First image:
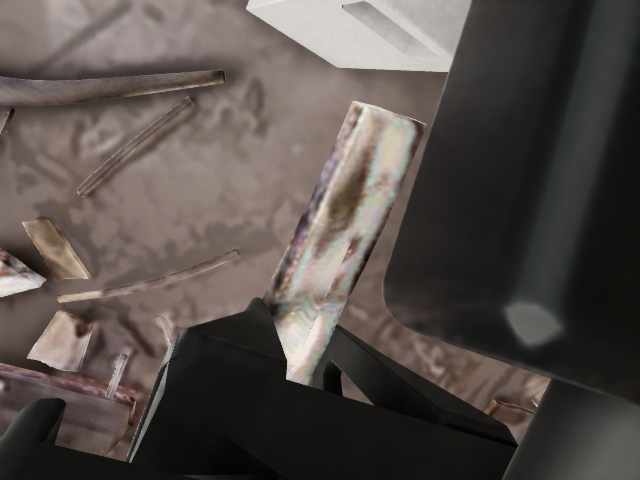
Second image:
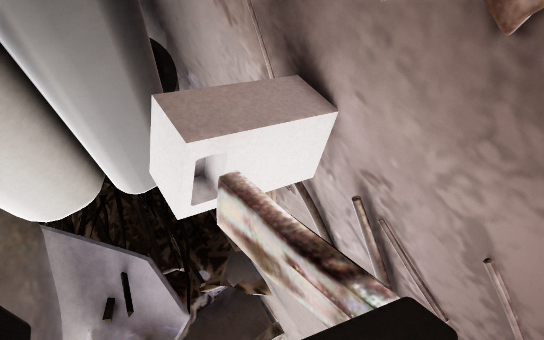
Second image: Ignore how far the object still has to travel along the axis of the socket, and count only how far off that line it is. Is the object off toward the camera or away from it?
toward

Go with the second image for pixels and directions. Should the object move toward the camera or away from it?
away

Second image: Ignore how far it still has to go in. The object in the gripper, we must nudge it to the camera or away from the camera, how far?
Away from the camera, 10 mm.

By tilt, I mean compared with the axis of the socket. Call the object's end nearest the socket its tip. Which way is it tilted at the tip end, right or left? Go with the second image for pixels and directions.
left

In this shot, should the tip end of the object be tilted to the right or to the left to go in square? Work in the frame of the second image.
It should be tilted to the right.

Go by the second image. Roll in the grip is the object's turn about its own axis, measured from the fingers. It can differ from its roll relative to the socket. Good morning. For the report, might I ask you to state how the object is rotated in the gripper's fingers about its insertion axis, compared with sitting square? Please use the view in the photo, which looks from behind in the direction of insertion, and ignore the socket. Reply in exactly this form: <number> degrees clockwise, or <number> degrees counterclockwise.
21 degrees clockwise

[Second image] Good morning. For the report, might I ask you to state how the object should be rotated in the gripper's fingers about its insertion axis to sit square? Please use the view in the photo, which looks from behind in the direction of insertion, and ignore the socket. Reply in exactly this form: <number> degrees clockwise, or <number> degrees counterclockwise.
21 degrees counterclockwise

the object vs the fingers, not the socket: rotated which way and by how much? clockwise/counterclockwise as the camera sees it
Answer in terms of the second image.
clockwise, 21°

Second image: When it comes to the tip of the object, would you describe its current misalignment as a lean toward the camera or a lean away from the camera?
Away

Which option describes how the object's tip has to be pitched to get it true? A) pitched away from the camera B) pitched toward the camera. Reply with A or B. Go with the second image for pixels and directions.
B
